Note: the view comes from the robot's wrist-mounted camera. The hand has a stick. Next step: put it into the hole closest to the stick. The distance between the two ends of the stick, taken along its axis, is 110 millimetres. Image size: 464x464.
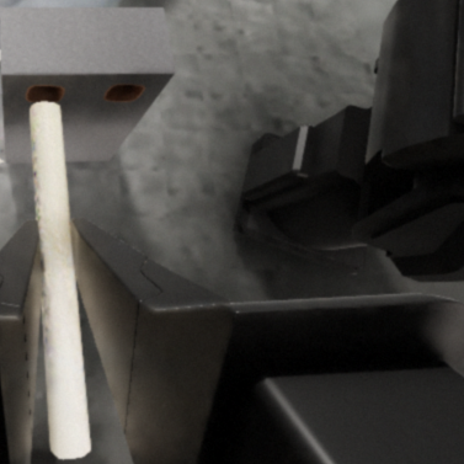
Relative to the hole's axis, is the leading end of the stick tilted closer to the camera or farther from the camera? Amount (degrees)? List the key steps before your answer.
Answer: If it were straight, the stick would be seen about 60° from end-on
It's seen about 60° from end-on
Its rear end leans 60 - 60 = 0°
Final answer: 0°
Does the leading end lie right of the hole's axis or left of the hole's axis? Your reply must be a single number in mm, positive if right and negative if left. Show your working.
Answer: Leading end at (44, 106), hole at (45, 94)
Gap along the axis ≈ 9.3 mm
Pushed straight in, it lands at (43, 84)
Its miss has a component of 1.4 px left
Scale that way ≈ 2.57 px/mm
Offset = 1.4 / 2.57 = 0.5 mm
Final answer: -0.5
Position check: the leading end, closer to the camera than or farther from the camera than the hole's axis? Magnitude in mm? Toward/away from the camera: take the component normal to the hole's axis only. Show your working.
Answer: Leading end at (44, 106), hole at (45, 94)
Gap along the axis ≈ 9.3 mm
Pushed straight in, it lands at (43, 84)
Its miss has a component of 9.9 px closer to the camera
Scale that way ≈ 1.44 px/mm
Offset = 9.9 / 1.44 = 6.9 mm
Final answer: 6.9 mm closer
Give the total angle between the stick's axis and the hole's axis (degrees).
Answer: 1
